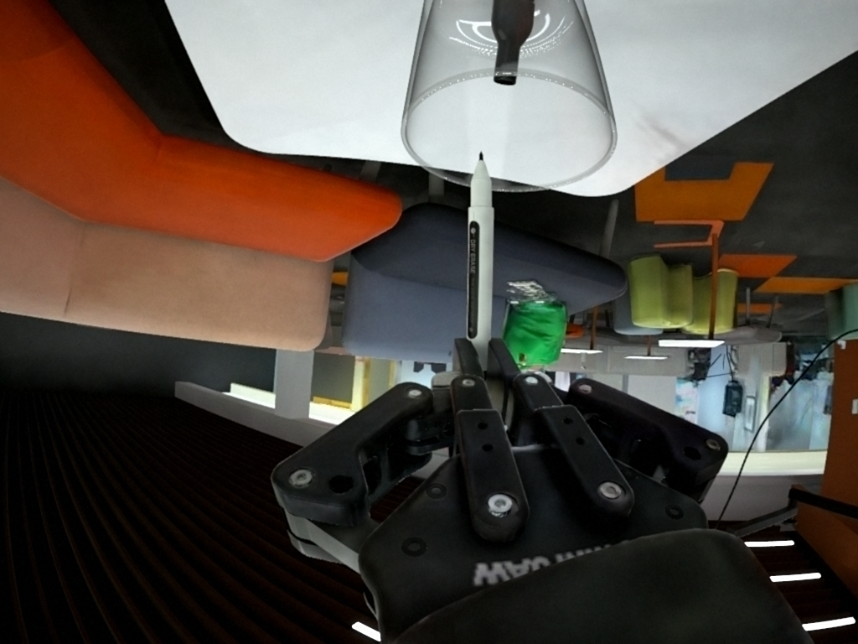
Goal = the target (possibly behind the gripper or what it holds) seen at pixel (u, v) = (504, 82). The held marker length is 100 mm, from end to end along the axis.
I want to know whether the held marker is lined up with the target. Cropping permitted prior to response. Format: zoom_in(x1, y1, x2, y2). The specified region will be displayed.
zoom_in(370, 40, 550, 220)
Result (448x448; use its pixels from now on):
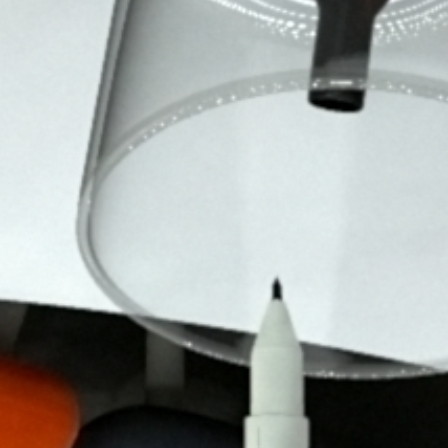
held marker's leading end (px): [276, 275]
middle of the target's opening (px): [335, 105]
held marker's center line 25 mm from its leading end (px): [277, 414]
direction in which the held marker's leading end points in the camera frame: [0.01, -0.99, -0.15]
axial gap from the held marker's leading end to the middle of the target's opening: 33.8 mm
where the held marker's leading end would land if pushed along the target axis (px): [299, 92]
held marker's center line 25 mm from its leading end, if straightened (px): [257, 414]

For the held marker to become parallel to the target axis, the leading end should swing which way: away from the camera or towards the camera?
towards

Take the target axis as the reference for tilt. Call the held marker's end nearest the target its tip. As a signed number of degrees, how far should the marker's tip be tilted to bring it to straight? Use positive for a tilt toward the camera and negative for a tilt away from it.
+13°

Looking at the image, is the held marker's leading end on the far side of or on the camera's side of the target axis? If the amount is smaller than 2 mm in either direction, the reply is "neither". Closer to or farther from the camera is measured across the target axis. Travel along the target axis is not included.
camera's side

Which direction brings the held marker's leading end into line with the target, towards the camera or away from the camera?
away

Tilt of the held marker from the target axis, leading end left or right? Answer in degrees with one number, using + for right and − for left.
-8

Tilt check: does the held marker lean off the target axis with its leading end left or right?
left

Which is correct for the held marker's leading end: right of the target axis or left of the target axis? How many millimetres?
left, 6.4 mm

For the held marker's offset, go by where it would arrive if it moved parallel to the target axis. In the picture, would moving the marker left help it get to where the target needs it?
No
